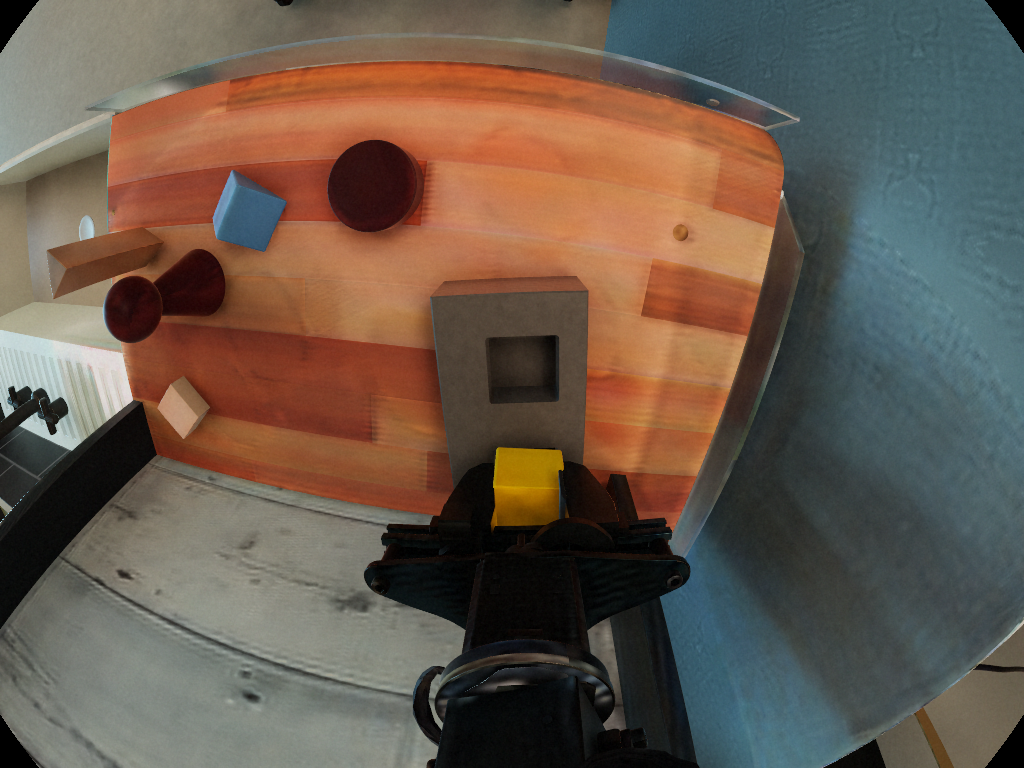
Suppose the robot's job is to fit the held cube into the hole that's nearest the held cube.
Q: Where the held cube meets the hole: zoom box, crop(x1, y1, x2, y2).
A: crop(480, 430, 610, 560)
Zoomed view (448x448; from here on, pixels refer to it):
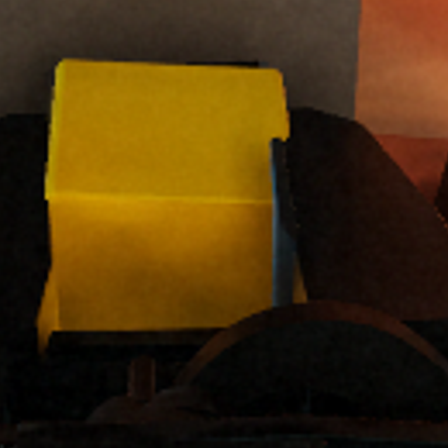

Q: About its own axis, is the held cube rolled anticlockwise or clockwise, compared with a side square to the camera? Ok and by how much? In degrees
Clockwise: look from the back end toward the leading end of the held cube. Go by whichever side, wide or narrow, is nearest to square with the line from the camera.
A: Clockwise, 5°

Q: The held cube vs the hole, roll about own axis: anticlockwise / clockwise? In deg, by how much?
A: Clockwise, 5°

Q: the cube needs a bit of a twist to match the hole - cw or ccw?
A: ccw

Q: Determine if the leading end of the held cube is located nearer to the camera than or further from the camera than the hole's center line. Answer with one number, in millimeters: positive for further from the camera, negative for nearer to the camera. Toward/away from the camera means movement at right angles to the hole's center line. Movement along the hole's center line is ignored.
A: -4.4

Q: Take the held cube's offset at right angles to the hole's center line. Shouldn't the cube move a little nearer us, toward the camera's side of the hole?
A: No

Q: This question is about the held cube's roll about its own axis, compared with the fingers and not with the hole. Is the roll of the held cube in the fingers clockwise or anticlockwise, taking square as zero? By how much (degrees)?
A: Clockwise, 5°
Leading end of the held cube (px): [162, 150]
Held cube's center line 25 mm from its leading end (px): [165, 278]
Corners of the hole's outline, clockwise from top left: [45, 67], [270, 60], [267, 233], [58, 240]
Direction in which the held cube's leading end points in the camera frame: [0.02, -0.42, 0.91]
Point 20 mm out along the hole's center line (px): [163, 250]
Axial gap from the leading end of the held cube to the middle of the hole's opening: 5.0 mm
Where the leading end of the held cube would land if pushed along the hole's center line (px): [162, 128]
